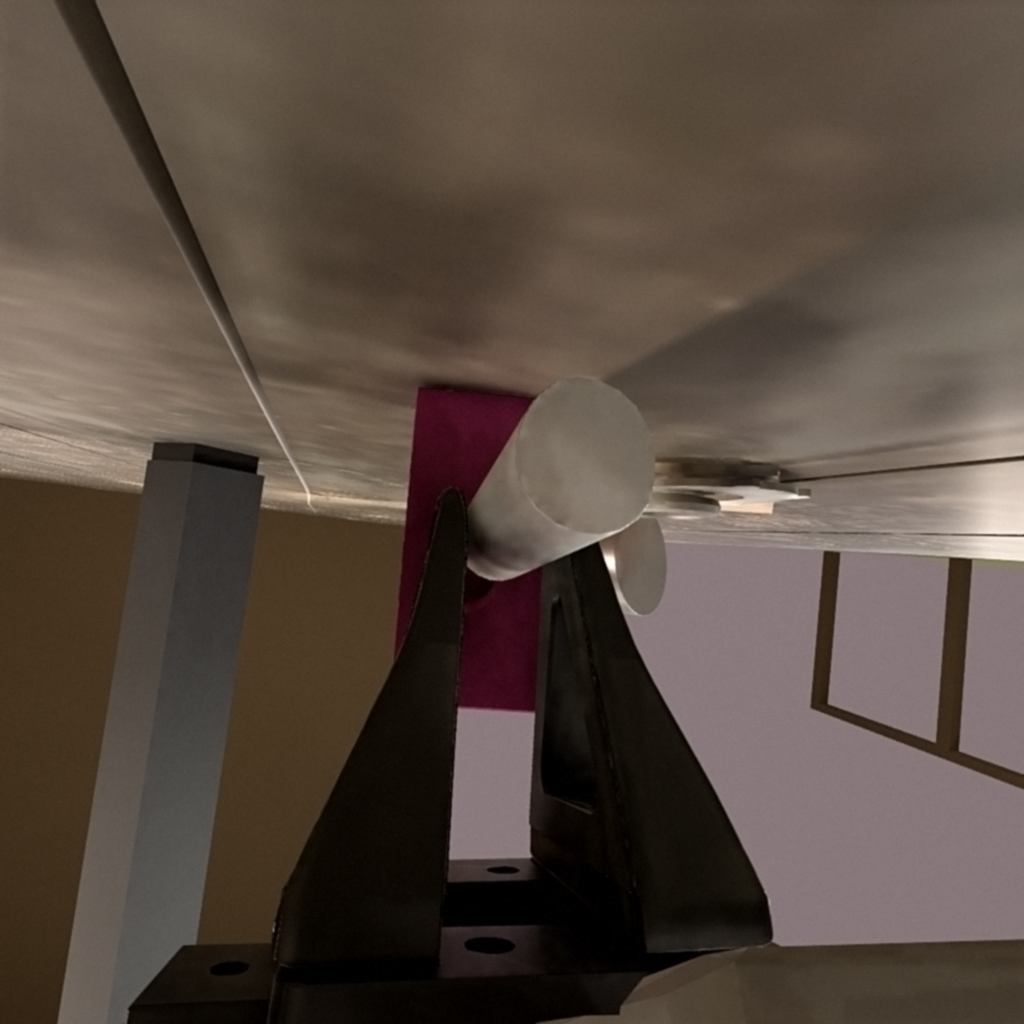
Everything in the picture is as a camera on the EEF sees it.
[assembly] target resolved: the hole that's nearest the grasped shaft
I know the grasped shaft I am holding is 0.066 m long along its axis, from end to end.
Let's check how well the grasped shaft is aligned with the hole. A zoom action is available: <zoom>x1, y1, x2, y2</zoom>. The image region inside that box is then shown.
<zoom>370, 430, 660, 720</zoom>
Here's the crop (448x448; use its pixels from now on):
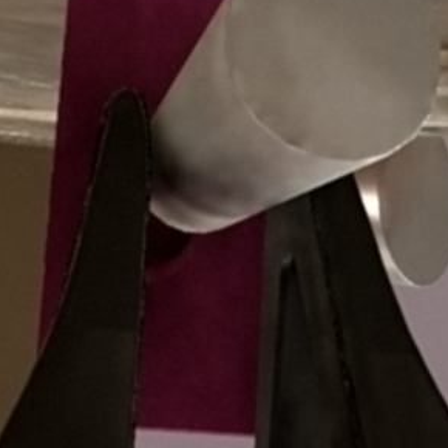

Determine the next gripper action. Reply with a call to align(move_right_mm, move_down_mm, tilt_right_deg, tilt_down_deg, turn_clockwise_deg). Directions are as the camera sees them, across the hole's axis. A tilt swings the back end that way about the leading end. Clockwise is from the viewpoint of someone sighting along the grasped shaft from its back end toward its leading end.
align(-8.8, 8.8, -10, 9, 0)
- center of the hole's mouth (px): (140, 220)
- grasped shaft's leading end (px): (195, 167)
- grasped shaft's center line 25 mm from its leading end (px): (235, 135)
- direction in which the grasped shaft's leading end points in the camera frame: [-0.23, 0.20, 0.95]
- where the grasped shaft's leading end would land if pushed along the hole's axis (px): (192, 168)
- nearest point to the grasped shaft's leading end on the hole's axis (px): (136, 226)
